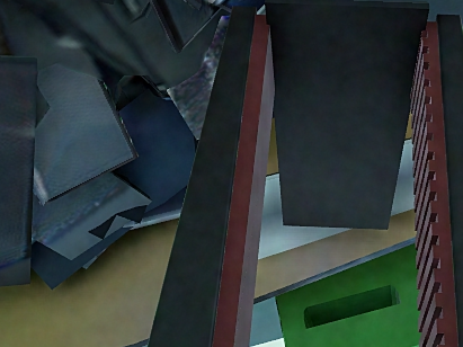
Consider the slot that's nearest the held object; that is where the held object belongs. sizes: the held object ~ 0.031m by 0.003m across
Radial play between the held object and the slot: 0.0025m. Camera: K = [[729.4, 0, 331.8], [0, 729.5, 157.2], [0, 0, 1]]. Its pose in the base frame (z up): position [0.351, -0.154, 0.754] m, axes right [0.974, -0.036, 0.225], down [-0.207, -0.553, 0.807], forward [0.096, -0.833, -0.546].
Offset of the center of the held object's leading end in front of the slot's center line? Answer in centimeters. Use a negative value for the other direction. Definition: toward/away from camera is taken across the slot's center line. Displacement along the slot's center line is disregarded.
-0.17
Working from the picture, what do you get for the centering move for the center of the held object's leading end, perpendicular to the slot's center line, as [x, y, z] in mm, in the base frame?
[-1.0, -0.1, 1.6]
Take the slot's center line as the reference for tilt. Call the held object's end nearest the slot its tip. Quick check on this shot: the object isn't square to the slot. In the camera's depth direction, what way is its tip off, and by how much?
Away from the camera, 2°
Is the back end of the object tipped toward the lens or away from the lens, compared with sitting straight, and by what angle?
Toward the lens, 2°
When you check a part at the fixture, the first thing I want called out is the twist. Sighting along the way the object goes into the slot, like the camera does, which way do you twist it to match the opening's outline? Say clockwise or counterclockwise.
counterclockwise
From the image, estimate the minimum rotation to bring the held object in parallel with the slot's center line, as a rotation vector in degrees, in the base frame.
[-2, 0, 7]
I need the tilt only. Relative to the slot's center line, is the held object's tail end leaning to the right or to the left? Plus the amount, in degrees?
right, 7°
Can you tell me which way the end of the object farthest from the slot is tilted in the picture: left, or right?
Right
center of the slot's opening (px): (351, 305)
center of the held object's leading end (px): (335, 223)
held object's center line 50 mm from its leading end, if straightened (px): (314, 127)
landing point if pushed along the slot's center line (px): (352, 301)
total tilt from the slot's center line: 7°
